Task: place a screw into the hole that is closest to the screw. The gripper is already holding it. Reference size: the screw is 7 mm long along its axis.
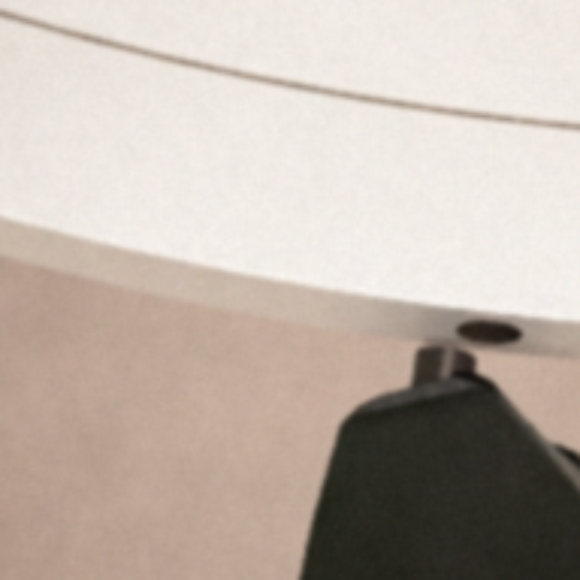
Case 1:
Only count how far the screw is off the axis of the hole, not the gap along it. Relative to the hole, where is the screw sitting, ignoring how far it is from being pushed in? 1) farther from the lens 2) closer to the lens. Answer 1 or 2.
1
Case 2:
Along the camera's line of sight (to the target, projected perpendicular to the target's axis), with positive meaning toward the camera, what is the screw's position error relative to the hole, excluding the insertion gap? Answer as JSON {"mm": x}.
{"mm": -2.1}
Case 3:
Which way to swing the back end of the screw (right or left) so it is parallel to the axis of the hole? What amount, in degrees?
right, 2°
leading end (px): (446, 356)
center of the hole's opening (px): (489, 332)
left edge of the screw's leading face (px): (415, 352)
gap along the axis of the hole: 1.2 mm
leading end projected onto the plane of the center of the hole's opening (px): (447, 339)
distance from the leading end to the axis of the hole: 3.4 mm
